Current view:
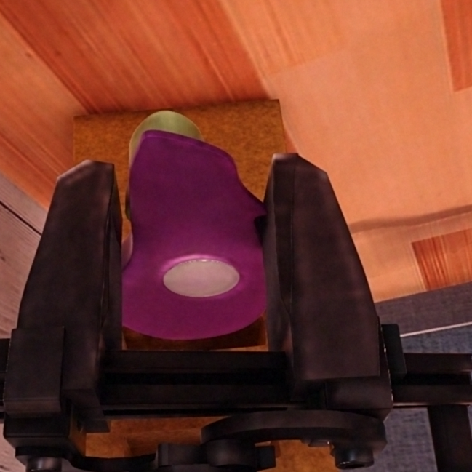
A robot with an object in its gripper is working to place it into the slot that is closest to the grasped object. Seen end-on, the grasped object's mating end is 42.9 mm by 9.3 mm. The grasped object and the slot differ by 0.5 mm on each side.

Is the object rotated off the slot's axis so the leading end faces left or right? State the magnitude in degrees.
Right, 1°
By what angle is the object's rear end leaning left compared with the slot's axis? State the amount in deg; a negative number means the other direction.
+1
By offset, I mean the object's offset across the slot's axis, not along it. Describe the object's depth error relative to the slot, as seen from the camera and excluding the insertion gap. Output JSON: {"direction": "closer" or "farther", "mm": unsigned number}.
{"direction": "closer", "mm": 2.3}
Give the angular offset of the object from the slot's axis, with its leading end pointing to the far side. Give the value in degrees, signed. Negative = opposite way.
-1
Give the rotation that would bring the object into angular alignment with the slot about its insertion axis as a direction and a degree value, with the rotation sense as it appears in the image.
anticlockwise 2 deg
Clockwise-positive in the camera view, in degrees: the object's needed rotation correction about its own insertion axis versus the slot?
-2°
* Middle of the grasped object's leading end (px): [189, 326]
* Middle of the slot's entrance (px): [192, 335]
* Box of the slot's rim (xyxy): [120, 314, 267, 356]
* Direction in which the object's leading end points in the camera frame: [0.08, 0.44, 0.89]
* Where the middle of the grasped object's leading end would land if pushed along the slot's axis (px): [190, 342]
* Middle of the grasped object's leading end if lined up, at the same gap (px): [191, 318]
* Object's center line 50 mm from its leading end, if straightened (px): [183, 238]
